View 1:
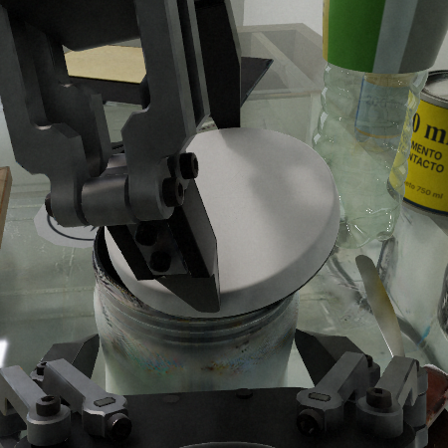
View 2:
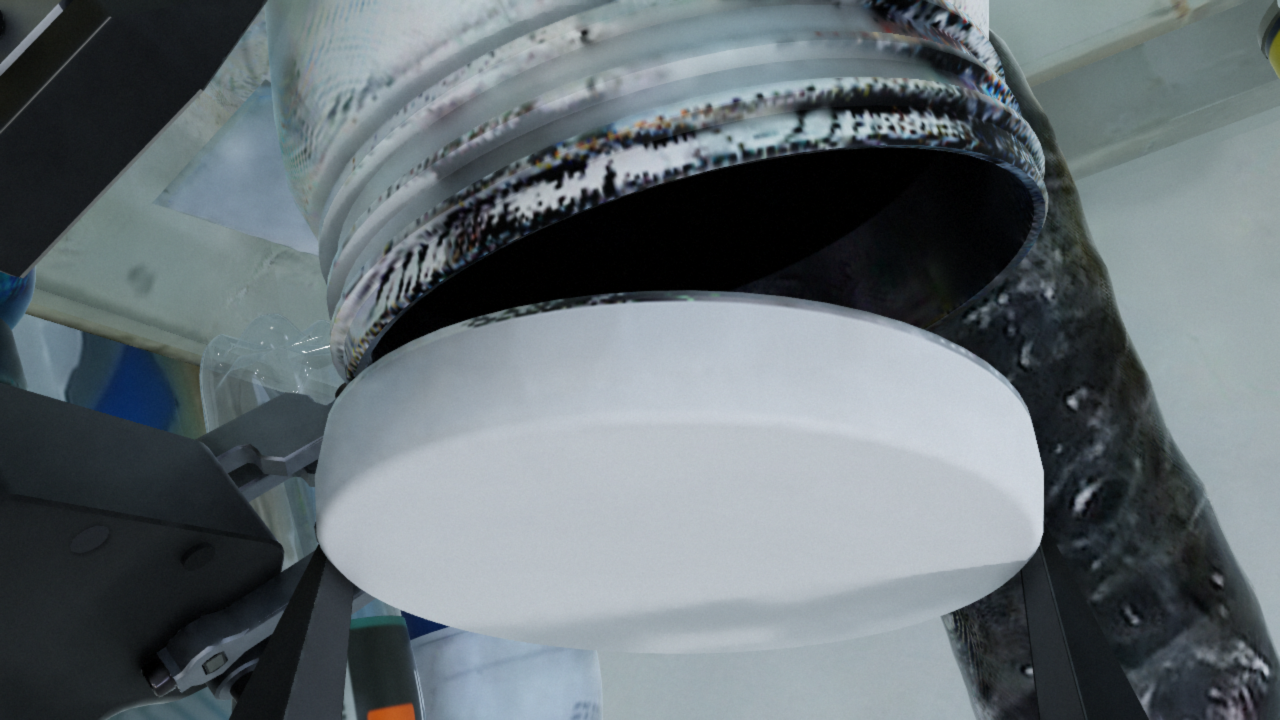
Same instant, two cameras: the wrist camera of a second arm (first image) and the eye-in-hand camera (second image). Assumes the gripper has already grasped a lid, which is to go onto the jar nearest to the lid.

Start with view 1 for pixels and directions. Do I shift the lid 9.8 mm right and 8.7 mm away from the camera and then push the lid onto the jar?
No. That move goes the wrong way. Swing the lid's rear end 12.9° right and 12.4° away from the camera, pivoting on its leading end. Shift the lid 9.8 mm left and 8.7 mm away from the camera. Then slide it straight on.
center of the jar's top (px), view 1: [195, 236]
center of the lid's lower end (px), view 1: [220, 220]
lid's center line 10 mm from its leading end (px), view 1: [215, 202]
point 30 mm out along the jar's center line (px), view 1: [195, 172]
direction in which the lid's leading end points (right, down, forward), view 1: [0.26, 0.69, 0.67]
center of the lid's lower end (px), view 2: [675, 475]
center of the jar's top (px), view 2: [701, 335]
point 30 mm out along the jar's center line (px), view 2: [770, 575]
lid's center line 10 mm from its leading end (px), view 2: [675, 550]
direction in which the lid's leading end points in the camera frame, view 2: [0.01, -0.87, 0.49]
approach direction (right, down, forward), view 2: [-0.24, -0.92, 0.31]
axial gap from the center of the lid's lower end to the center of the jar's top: 13.8 mm
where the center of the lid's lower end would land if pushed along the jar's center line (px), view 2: [648, 376]
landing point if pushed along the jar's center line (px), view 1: [219, 249]
